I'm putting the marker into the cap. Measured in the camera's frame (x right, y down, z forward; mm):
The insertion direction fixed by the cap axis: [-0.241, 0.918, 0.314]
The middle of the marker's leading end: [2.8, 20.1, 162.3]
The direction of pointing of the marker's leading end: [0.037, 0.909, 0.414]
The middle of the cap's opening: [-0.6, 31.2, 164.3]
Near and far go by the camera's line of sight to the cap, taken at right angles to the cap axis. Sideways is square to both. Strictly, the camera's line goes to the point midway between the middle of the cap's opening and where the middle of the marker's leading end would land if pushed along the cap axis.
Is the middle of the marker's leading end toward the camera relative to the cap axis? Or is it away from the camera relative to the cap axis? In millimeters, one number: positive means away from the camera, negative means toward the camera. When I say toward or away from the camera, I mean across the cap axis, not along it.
2
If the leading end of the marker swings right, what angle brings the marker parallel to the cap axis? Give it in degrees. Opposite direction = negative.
-15
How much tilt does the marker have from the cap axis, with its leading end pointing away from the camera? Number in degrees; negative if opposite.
8
